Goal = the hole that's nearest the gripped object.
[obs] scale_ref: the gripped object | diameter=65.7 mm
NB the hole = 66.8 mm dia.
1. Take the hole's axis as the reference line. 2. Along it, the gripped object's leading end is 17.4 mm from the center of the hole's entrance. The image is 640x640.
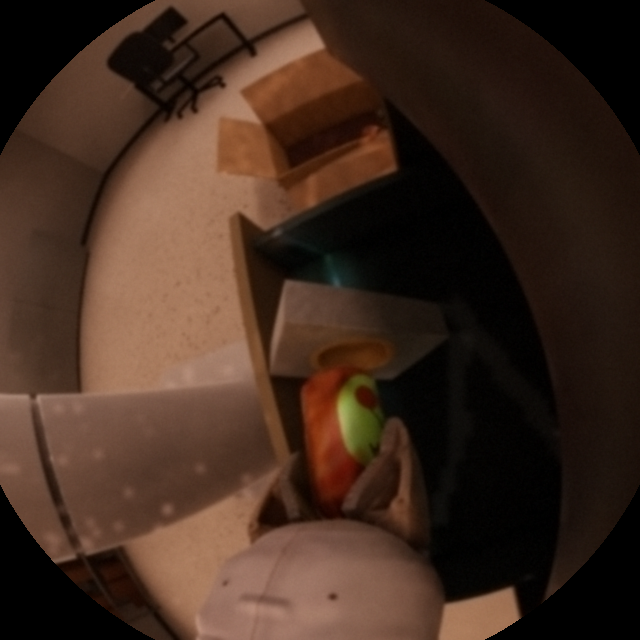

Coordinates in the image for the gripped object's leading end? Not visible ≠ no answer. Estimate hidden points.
(336, 380)

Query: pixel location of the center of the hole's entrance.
(353, 358)

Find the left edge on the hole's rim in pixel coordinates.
(317, 362)

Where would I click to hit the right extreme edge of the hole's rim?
(389, 354)

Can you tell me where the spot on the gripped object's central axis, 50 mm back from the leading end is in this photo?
(346, 431)

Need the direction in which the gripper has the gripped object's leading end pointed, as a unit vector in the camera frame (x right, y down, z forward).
[-0.12, -0.69, 0.71]

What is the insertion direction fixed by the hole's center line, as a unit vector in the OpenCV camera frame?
[-0.05, -0.84, 0.54]

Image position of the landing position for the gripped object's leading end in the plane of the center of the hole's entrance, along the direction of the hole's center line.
(334, 362)

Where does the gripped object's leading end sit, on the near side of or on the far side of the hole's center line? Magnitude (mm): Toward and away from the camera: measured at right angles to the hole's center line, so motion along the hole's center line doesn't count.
Hard to tell from this view: somewhere between 2 mm to the far side and 12 mm to the far side. A closer look or another angle would help.

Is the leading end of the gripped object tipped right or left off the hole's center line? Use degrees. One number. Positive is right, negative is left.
-6

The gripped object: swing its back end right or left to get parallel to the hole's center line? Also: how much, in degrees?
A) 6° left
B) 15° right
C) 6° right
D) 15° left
A

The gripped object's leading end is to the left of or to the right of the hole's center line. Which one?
Left

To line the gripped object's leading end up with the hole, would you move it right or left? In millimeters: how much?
Right, 17 mm

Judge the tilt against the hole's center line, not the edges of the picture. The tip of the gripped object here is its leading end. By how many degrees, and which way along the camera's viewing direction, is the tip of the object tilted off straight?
12° away from the camera

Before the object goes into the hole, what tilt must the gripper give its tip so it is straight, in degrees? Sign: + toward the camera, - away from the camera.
+12°

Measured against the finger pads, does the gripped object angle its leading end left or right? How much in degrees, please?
0°
